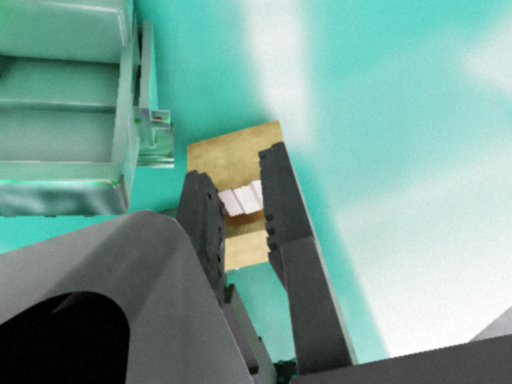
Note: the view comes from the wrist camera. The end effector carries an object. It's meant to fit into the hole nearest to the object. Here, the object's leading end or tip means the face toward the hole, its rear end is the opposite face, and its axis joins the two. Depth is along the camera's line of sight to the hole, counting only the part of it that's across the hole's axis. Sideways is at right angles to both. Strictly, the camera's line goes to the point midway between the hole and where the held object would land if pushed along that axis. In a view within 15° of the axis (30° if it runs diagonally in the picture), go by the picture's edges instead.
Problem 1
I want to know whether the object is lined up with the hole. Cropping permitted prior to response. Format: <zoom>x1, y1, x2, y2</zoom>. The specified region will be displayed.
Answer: <zoom>180, 120, 350, 290</zoom>
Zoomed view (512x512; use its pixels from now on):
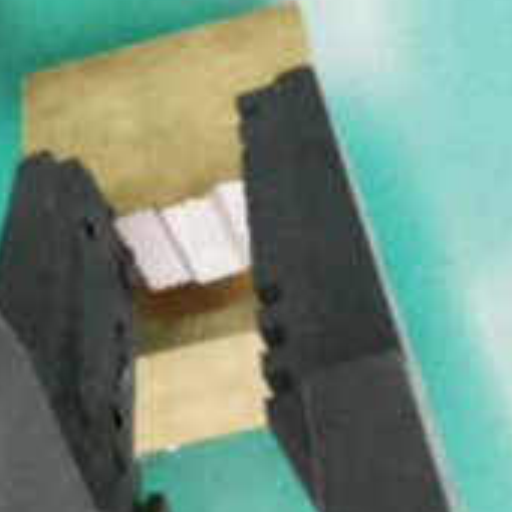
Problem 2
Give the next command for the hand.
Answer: Tilt the object's rear end 14° to the near side, pivoting on its leading end. Move the object 0.36 cm left and 0.87 cm to the far side. Then guide it straight in.
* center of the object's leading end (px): x=229, y=264
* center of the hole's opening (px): x=199, y=280
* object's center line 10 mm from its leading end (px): x=192, y=192
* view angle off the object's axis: 49°
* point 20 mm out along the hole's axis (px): x=143, y=177
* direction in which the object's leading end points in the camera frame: [0.34, 0.70, 0.63]
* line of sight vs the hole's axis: 35°
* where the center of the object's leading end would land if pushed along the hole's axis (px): x=257, y=324
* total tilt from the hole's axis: 14°
